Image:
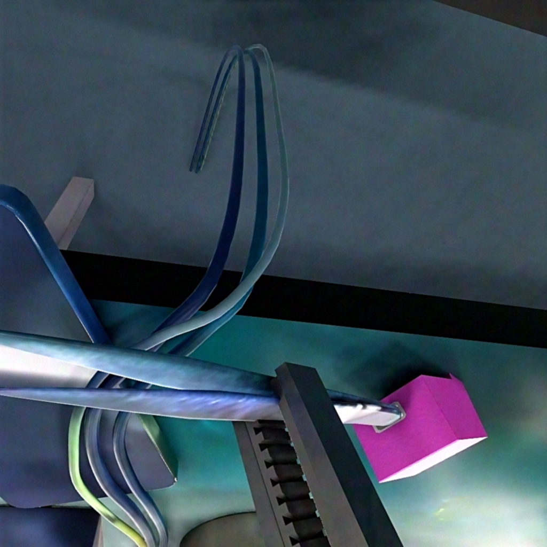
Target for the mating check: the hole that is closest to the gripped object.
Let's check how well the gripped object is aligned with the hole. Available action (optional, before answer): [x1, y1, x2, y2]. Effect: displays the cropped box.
[330, 340, 460, 470]
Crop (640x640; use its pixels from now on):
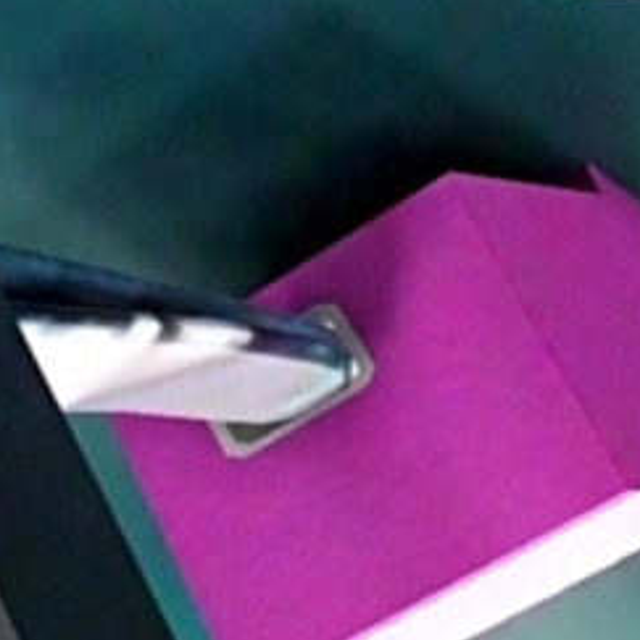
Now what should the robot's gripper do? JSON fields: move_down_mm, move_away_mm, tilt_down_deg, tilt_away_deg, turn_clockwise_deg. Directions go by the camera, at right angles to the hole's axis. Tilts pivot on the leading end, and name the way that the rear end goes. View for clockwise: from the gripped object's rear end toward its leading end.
{"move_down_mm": 0.1, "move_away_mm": 4.3, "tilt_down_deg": 4, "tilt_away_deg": -1, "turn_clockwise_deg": 3}
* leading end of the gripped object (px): (311, 379)
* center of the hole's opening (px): (281, 380)
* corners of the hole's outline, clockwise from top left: (203, 383), (325, 308), (363, 378), (237, 452)
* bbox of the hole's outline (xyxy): [203, 308, 363, 452]
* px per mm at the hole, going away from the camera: 12.7
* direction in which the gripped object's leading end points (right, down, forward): [0.66, 0.28, 0.70]
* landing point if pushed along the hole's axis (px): (337, 379)
